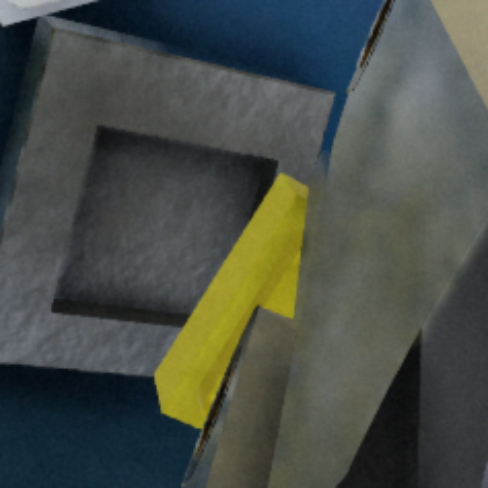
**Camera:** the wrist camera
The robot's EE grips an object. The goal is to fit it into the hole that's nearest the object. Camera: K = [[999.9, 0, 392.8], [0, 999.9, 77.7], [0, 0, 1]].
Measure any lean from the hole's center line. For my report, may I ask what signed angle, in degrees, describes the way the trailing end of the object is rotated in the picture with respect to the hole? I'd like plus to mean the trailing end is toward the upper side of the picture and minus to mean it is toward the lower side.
-4°
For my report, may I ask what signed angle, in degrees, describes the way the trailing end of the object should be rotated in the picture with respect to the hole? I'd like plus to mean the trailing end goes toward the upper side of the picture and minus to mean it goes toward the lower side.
+4°
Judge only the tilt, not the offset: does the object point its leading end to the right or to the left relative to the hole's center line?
Right
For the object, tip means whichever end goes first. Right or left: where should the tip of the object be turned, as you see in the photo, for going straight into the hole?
left
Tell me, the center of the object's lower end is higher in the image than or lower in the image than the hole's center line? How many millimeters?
Higher, 6.9 mm
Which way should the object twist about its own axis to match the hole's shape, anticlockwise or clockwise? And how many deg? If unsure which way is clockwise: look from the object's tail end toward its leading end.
Anticlockwise, 16°
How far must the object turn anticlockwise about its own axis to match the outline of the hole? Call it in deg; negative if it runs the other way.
16
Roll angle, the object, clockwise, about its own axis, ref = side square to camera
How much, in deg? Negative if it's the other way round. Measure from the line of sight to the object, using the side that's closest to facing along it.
-31
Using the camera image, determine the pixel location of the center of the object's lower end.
[314, 320]
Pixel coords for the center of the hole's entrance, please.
[168, 233]
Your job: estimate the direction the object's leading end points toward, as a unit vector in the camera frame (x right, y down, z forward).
[-0.32, -0.22, 0.92]
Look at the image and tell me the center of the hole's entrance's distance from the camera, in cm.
20.2 cm
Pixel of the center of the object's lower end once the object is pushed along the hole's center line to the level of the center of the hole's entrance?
[200, 196]
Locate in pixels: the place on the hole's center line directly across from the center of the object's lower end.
[270, 376]
